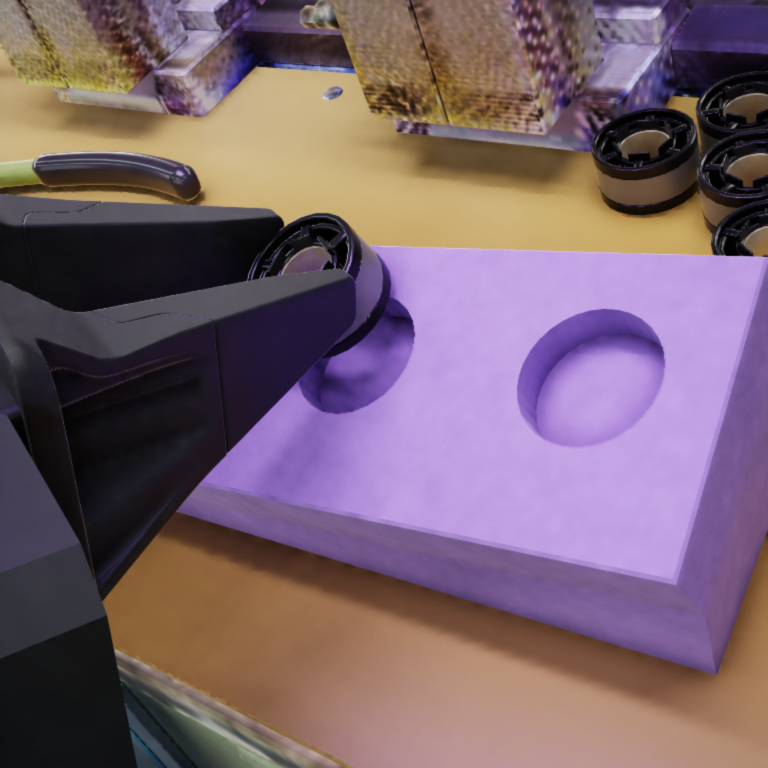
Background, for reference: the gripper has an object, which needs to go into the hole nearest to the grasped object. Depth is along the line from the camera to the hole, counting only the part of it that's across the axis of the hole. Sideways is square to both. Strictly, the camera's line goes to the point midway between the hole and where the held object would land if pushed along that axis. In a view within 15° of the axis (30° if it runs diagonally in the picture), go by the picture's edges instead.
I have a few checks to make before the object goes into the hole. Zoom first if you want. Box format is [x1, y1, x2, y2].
[240, 180, 550, 490]
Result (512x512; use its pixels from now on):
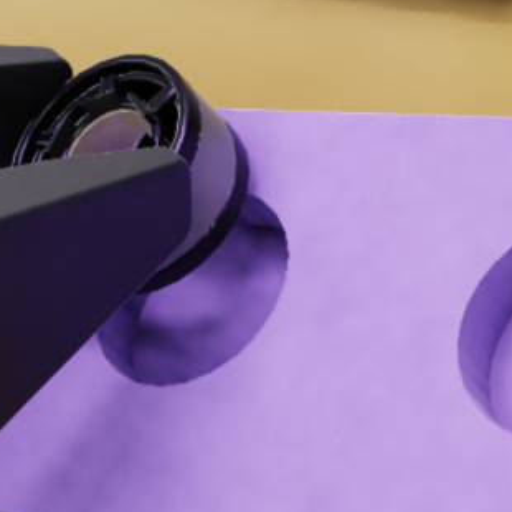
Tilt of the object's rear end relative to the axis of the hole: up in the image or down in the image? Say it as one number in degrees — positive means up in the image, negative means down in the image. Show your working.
Leading end at (160, 203)
10 mm back along its center line: (114, 161)
If it were straight, that would be at (116, 160)
The difference has a component of 1.9 px down in the image
At about 8.36 px/mm, that's 1.9 / 8.36 = 0.2 mm
Its rear end leans asin(0.2 / 10) = 1° that way, so its leading end points up in the image
Answer: -1
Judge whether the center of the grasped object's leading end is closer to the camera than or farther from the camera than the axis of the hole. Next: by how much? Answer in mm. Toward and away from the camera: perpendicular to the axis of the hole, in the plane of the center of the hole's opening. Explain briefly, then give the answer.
Leading end at (160, 203), hole at (189, 285)
Gap along the axis ≈ 1.8 mm
Pushed straight in, it lands at (168, 210)
Its miss has a component of 67.1 px farther from the camera
Scale that way ≈ 5.69 px/mm
Offset = 67.1 / 5.69 = 11.8 mm
Answer: farther, 11.8 mm
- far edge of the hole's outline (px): (134, 231)
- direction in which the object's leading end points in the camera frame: [0.52, 0.45, 0.72]
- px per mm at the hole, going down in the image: 8.3
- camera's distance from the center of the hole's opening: 22.9 cm
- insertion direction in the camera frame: [0.50, 0.46, 0.73]
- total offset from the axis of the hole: 12.7 mm
